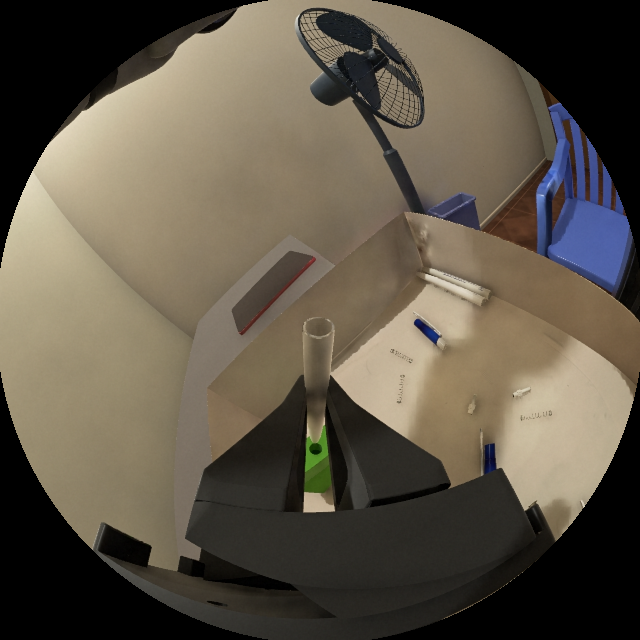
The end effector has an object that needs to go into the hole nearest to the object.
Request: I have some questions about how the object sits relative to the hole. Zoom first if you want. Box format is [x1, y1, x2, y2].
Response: [250, 390, 350, 490]
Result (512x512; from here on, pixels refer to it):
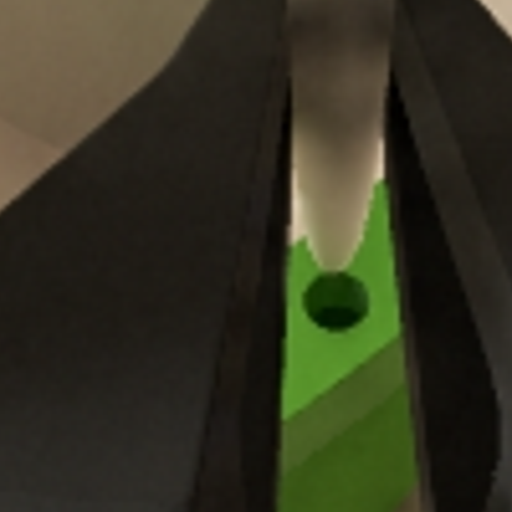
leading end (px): [332, 258]
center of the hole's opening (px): [336, 301]
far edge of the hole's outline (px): [335, 271]
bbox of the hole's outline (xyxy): [302, 271, 370, 331]
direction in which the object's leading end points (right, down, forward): [-0.03, 0.76, 0.64]
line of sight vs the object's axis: 19°
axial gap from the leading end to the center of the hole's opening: 13.0 mm
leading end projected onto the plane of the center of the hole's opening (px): [333, 289]
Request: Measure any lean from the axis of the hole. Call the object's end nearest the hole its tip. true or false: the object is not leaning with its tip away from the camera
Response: false
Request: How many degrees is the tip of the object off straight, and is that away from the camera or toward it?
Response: 3°, away from the camera
